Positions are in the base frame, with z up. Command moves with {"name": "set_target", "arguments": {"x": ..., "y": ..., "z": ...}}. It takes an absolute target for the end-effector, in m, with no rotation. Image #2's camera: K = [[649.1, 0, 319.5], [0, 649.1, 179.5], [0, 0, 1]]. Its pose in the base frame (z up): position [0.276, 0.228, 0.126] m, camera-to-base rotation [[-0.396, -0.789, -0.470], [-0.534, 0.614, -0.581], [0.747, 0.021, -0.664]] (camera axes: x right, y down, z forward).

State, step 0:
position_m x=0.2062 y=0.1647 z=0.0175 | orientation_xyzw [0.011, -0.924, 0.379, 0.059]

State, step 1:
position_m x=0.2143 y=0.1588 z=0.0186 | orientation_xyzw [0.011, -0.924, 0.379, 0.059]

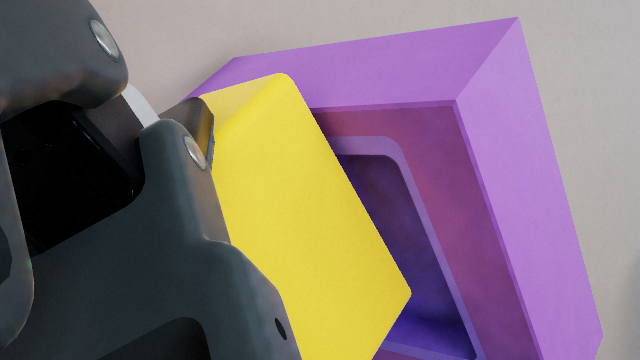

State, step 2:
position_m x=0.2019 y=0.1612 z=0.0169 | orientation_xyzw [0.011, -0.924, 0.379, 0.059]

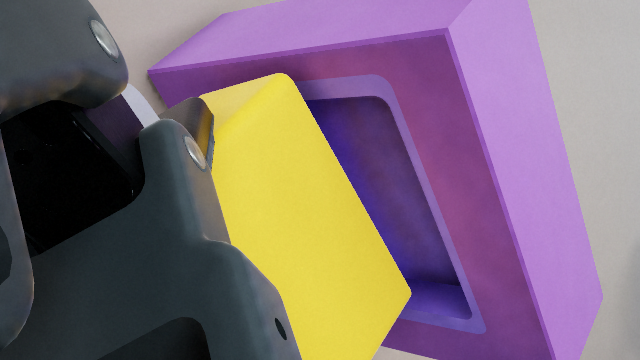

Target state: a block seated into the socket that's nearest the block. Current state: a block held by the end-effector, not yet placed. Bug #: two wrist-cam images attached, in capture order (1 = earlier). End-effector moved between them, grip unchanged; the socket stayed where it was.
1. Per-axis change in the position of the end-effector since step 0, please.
x=-0.0043 y=-0.0035 z=-0.0006
